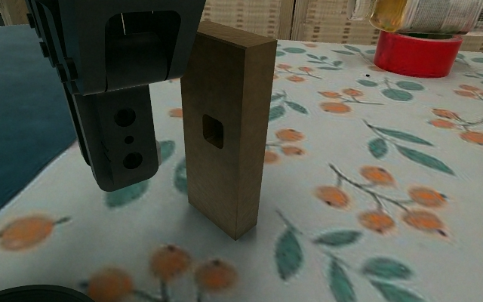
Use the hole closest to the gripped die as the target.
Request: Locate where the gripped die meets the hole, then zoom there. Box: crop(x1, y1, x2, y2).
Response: crop(130, 90, 240, 200)
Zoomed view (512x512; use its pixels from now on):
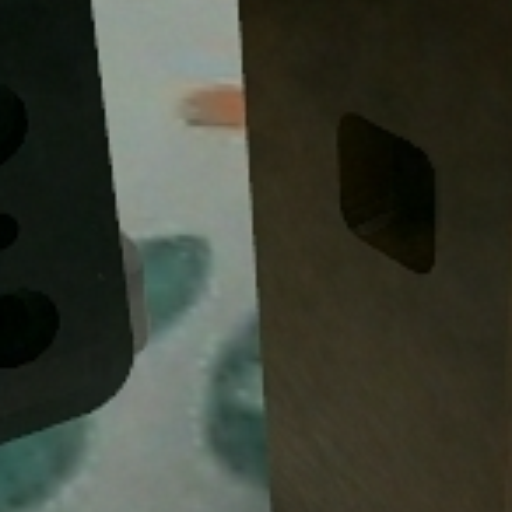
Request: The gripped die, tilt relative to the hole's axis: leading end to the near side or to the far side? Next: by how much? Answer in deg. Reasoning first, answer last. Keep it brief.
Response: If it were straight, the gripped die would be seen about 66° from end-on
It's seen about 73° from end-on
Its rear end leans 73 - 66 = 7° to the far side, so its leading end points to the near side
Answer: near side, 7 degrees
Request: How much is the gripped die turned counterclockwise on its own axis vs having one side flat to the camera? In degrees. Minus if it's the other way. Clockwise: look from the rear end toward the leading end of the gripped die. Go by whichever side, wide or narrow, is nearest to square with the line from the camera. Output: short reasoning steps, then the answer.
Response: Across its leading end, its midline runs from (121, 215) to (135, 323)
Square to the camera, that would run from (107, 209) to (149, 332)
So it's rolled about 34° clockwise
Answer: -34
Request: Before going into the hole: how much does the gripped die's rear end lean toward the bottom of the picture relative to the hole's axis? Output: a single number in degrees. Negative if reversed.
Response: -6
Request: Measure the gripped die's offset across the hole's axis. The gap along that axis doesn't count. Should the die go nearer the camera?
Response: Yes
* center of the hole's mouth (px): (385, 194)
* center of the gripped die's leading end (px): (128, 270)
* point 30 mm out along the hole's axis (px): (120, 313)
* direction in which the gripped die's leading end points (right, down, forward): [0.80, -0.30, 0.51]
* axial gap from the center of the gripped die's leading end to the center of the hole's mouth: 25.3 mm
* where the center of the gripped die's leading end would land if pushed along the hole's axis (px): (345, 177)
